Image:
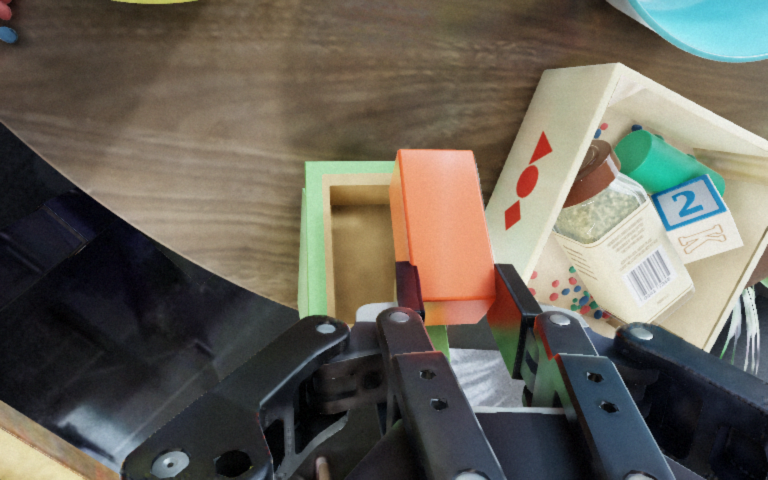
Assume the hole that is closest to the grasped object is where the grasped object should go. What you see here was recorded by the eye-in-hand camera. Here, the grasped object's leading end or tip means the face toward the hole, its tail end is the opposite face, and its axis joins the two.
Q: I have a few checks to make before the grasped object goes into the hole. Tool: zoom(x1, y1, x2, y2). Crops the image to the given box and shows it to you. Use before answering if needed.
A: zoom(280, 100, 660, 480)
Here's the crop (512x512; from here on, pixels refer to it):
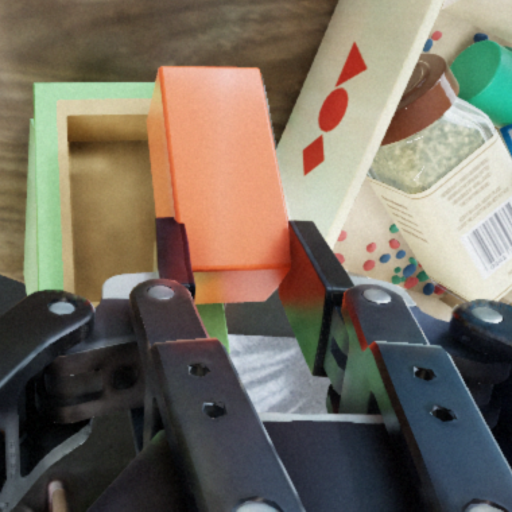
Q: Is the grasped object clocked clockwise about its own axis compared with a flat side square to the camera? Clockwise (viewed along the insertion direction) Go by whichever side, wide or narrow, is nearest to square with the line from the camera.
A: No
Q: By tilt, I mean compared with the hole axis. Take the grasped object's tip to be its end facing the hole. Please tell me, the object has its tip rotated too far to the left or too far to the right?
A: Too far to the left.
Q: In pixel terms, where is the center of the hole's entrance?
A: (122, 201)
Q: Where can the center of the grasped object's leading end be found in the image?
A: (202, 206)
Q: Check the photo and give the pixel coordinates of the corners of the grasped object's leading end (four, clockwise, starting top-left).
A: (145, 120), (235, 120), (266, 301), (164, 306)
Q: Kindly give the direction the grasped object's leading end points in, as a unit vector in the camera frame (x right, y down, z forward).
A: [-0.14, 0.44, 0.89]
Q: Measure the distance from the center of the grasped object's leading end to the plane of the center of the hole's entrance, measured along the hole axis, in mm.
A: 0.8
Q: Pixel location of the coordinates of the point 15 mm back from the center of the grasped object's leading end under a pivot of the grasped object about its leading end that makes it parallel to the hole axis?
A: (213, 184)
